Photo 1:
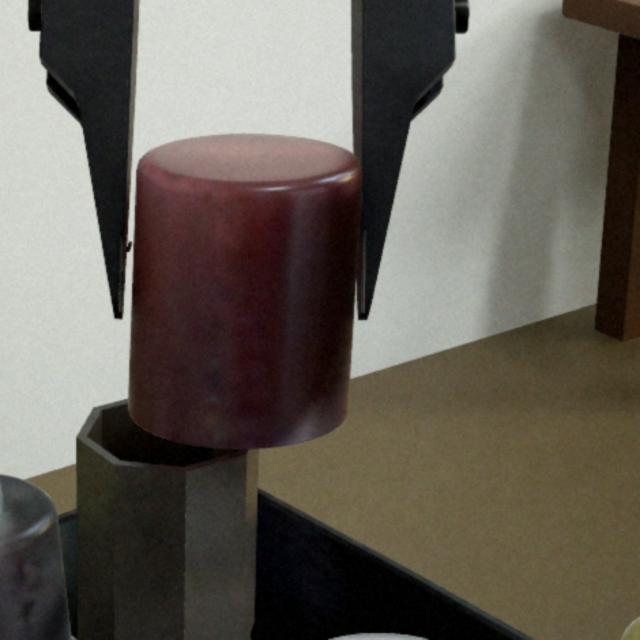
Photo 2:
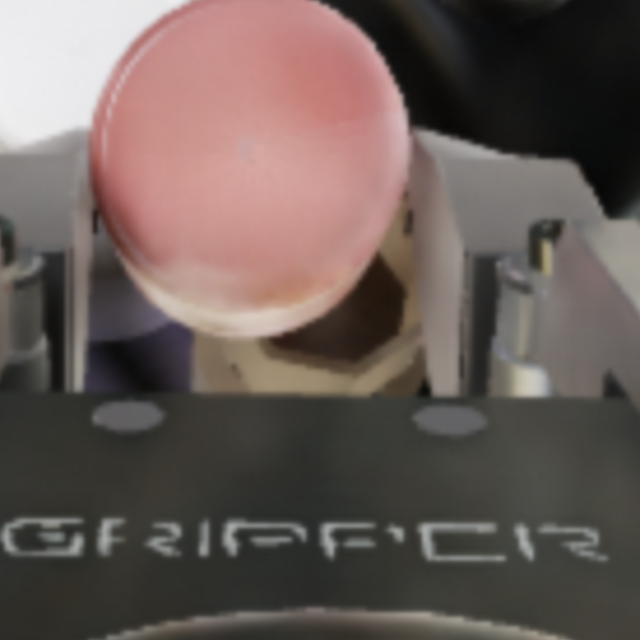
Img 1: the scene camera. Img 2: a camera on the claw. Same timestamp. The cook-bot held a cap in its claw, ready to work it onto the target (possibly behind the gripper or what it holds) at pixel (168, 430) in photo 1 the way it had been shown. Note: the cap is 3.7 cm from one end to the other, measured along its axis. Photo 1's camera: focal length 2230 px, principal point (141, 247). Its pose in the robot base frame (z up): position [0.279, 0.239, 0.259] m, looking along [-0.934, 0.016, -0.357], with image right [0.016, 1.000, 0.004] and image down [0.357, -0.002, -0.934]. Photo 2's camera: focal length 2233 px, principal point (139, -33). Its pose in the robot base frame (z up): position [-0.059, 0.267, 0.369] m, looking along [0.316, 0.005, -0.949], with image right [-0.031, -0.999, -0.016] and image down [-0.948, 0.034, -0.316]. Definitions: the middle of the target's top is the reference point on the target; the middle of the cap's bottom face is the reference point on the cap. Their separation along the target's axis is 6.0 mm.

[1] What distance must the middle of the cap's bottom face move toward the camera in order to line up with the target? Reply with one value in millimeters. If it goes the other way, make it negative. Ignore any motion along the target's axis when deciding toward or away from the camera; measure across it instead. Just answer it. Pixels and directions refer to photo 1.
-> -5.8
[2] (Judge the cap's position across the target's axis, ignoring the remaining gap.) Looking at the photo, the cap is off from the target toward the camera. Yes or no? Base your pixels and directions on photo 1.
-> Yes
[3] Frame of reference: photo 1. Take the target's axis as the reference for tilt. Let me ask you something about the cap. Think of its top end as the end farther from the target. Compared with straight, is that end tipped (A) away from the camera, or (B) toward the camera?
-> A
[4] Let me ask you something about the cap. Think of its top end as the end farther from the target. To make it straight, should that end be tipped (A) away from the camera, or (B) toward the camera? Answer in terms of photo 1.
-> B
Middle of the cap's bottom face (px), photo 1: (238, 410)
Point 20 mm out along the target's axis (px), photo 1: (169, 302)
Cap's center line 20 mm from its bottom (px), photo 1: (240, 274)
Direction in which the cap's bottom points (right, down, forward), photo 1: [-0.01, 0.96, 0.27]
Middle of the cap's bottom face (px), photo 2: (246, 194)
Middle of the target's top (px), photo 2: (332, 258)
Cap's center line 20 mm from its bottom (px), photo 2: (252, 168)
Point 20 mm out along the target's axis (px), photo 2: (345, 220)
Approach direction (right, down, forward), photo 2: [0.02, 0.32, 0.95]
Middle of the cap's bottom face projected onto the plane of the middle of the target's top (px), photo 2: (245, 206)
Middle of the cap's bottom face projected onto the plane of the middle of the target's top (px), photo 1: (237, 449)
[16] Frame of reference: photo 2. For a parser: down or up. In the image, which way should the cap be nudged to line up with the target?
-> down
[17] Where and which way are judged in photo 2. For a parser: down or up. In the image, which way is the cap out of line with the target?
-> up
